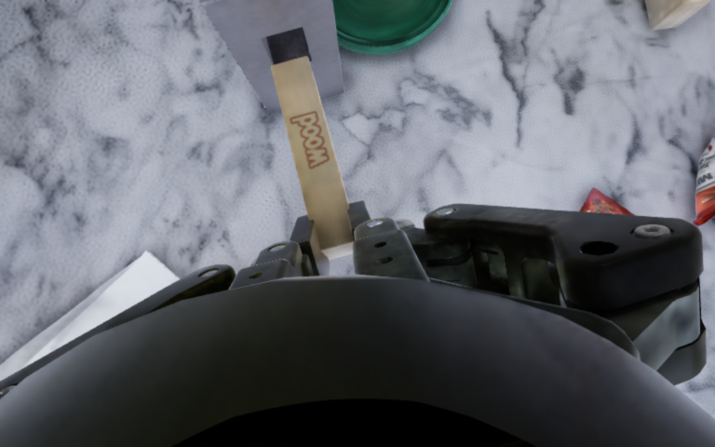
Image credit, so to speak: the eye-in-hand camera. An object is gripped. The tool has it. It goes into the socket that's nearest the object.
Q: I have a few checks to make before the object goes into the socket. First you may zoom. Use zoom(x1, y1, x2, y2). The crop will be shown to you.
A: zoom(80, 0, 440, 360)
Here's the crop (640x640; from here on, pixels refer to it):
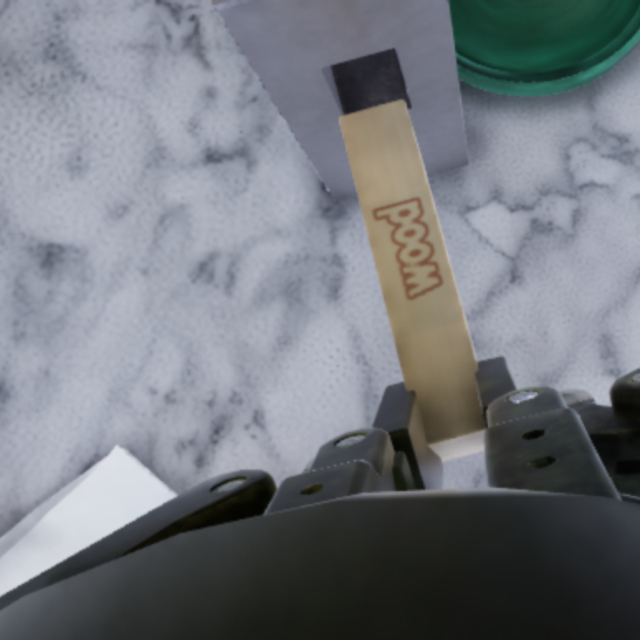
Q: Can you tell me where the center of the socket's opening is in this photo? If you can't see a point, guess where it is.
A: [369, 89]
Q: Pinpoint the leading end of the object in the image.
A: [382, 138]
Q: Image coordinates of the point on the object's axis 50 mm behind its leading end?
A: [435, 338]
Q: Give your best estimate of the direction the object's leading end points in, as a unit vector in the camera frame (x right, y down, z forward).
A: [-0.26, -0.94, 0.22]
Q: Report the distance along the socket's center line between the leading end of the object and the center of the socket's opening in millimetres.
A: 14 mm
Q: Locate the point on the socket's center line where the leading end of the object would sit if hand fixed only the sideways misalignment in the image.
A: [384, 143]
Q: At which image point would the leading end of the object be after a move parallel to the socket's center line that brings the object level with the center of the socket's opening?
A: [367, 83]
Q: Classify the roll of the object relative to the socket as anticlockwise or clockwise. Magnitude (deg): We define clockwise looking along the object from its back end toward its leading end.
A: anticlockwise, 1°
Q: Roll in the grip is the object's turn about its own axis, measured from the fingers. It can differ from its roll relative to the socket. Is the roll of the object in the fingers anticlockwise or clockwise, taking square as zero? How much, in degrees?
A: 0°
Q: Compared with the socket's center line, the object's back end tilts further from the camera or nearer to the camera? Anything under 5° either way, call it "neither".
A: nearer
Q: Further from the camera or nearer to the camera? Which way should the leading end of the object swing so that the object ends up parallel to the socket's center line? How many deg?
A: nearer, 6°
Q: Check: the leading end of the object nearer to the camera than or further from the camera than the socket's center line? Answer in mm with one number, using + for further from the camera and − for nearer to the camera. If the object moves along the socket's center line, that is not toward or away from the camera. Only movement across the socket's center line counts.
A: -3
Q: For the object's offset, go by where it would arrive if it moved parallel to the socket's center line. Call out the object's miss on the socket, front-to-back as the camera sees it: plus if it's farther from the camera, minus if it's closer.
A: -3 mm
